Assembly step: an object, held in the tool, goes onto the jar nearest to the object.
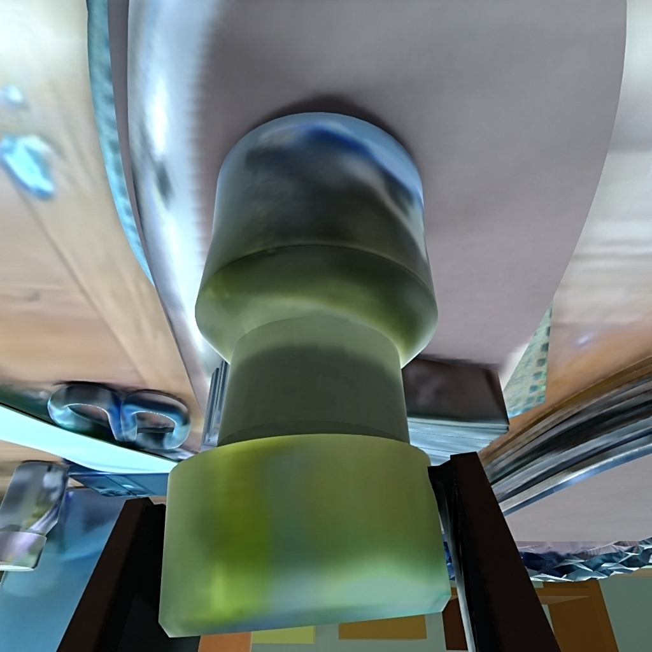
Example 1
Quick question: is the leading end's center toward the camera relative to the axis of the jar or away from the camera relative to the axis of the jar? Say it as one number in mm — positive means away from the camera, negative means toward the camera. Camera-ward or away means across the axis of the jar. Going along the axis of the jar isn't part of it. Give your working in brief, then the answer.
Leading end at [303, 477], jar at [313, 458]
Gap along the axis ≈ 5.2 mm
Pushed straight on, it lands at [304, 449]
Its miss has a component of 8.6 px toward the camera
Scale that way ≈ 1.75 px/mm
Offset = 8.6 / 1.75 = 4.9 mm
Final answer: -4.9
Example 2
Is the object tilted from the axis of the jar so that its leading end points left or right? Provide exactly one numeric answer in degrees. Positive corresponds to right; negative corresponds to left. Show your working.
Leading end at [303, 477]
20 mm back along its center line: [309, 602]
If it were straight, that would be at [299, 602]
The difference has a component of 10.5 px right
At about 6.19 px/mm, that's 10.5 / 6.19 = 1.7 mm
Its tail end leans asin(1.7 / 20) = 5° that way, so its leading end points left
Final answer: -5
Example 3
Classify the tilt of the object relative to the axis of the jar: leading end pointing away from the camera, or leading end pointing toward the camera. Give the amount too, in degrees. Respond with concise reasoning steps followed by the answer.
If it were straight, the object would be seen about 73° from end-on
It's seen about 76° from end-on
Its tail end leans 76 - 73 = 3° away from the camera, so its leading end points toward the camera
Final answer: 3° toward
